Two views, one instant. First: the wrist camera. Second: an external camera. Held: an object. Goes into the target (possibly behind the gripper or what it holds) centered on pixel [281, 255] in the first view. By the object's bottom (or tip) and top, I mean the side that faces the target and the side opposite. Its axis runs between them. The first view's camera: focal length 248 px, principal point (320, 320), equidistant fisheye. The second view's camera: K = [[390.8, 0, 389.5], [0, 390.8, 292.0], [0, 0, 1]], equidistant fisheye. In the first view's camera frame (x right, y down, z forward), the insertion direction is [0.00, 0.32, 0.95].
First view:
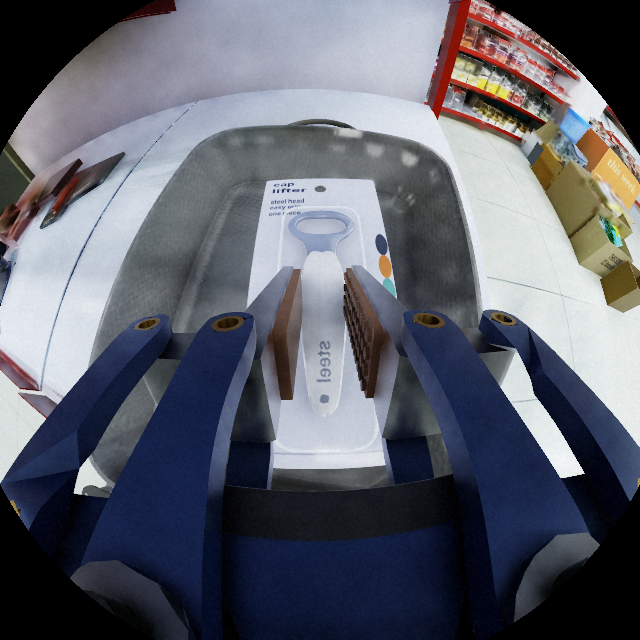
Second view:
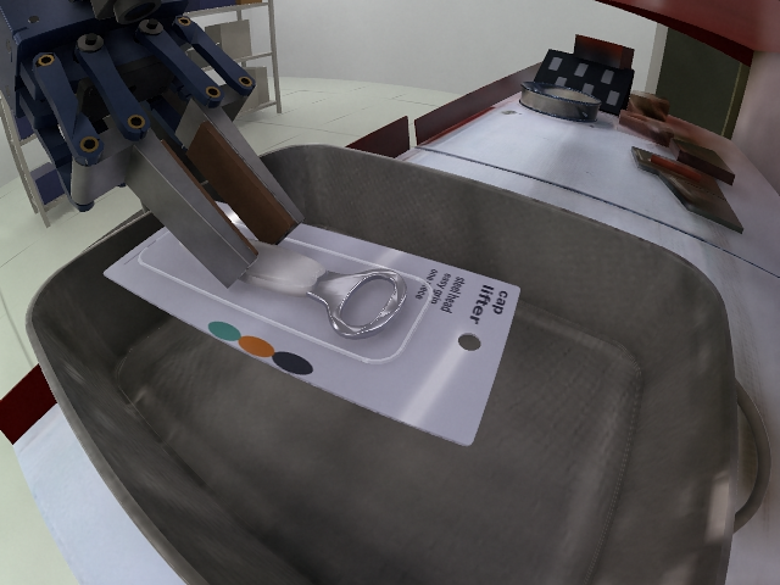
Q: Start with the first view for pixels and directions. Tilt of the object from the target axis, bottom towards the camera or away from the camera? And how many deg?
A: Towards, 2°

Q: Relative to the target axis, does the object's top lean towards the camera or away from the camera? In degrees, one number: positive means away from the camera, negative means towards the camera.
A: 2

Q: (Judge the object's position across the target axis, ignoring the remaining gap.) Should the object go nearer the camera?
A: No

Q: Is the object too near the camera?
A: Yes

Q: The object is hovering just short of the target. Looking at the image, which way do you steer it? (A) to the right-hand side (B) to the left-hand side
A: B

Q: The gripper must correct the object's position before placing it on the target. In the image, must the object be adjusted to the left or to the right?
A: To the left

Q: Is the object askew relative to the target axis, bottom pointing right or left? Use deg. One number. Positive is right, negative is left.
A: 0
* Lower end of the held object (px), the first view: (322, 285)
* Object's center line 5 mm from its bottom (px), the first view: (322, 280)
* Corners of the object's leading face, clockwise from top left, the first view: (266, 181), (373, 181), (408, 461), (240, 464)
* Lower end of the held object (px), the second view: (285, 280)
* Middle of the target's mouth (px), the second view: (370, 282)
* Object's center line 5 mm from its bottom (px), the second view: (284, 269)
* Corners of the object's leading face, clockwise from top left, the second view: (102, 274), (206, 200), (520, 288), (470, 448)
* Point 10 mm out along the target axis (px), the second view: (369, 262)
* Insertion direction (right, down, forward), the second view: [-0.01, 0.76, 0.65]
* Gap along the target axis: 9.3 mm
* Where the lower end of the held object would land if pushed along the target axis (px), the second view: (289, 298)
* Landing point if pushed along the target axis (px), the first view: (322, 294)
